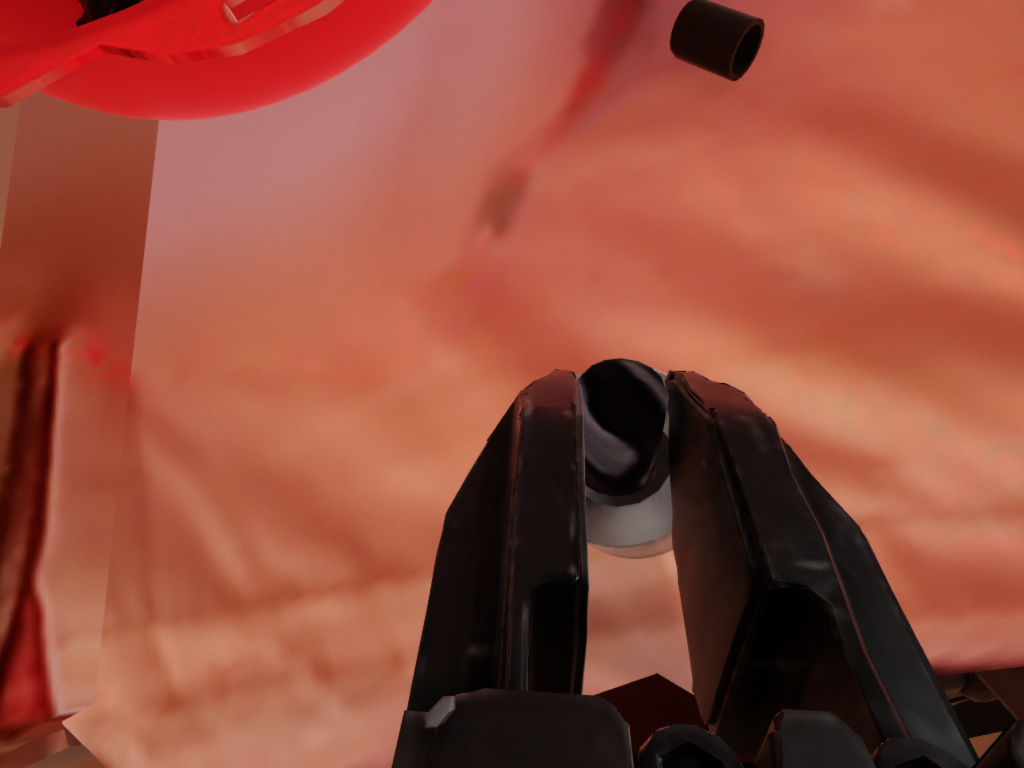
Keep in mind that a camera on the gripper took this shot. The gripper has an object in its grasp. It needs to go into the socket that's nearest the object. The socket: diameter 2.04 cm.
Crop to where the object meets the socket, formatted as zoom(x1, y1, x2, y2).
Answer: zoom(520, 320, 760, 560)
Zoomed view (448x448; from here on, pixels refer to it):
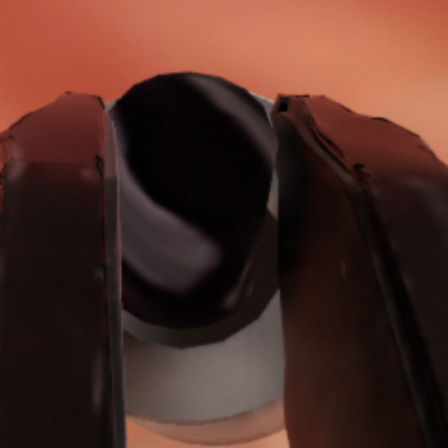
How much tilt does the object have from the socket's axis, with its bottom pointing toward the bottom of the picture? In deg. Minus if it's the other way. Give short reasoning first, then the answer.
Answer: Bottom at x=175, y=265
20 mm back along its center line: x=191, y=112
If it were straight, that would be at x=142, y=209
The difference has a component of 101.6 px toward the top of the picture
At about 11.81 px/mm, that's 101.6 / 11.81 = 8.6 mm
Its back end leans asin(8.6 / 20) = 25° that way, so its bottom points toward the bottom of the picture
Final answer: 25
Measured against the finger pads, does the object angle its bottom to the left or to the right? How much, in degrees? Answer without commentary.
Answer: 2° right
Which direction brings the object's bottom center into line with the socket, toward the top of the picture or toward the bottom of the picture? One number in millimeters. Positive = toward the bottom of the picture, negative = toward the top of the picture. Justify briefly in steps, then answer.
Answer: Bottom at x=175, y=265, socket at x=181, y=243
Gap along the axis ≈ 5.5 mm
Pushed straight in, it lands at x=183, y=277
Its miss has a component of 33.5 px toward the bottom of the picture
Scale that way ≈ 9.92 px/mm
Offset = 33.5 / 9.92 = 3.4 mm
Final answer: -3.4
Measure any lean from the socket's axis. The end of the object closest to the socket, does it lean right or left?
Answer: It leans left.
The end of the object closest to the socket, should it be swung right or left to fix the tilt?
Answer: It should be swung right.
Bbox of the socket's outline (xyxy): [79, 144, 289, 349]
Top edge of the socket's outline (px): x=175, y=144
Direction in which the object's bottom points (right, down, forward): [0.05, 0.72, 0.70]
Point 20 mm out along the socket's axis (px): x=151, y=187
